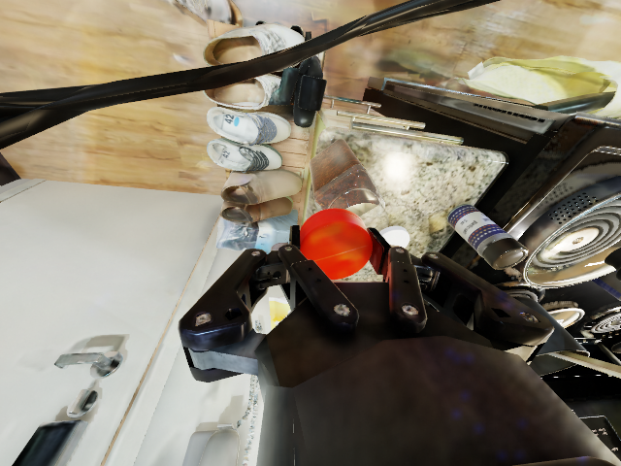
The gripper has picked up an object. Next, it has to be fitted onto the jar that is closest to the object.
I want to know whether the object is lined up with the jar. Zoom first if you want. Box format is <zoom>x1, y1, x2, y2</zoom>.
<zoom>270, 140, 440, 310</zoom>
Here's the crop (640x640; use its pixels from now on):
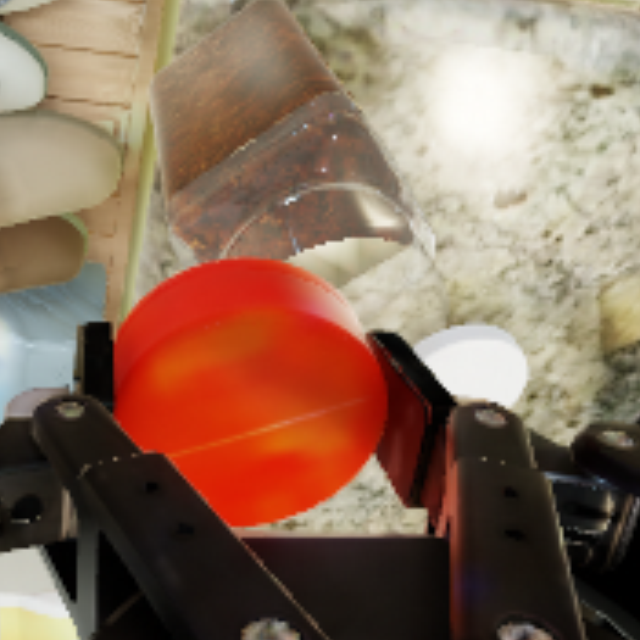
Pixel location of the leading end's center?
(235, 368)
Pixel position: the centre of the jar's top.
(339, 331)
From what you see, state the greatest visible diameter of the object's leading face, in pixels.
256 px
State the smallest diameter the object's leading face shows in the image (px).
204 px
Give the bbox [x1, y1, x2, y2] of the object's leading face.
[108, 255, 361, 463]
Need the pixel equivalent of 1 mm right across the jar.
4.5
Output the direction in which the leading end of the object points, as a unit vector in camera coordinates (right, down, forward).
[-0.05, -0.54, 0.84]
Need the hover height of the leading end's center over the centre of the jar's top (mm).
8.8 mm
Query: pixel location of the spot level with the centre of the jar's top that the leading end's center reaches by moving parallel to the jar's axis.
(229, 343)
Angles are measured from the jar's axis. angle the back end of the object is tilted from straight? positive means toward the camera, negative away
+7.0°
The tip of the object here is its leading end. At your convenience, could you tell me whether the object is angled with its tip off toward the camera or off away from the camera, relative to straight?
Away
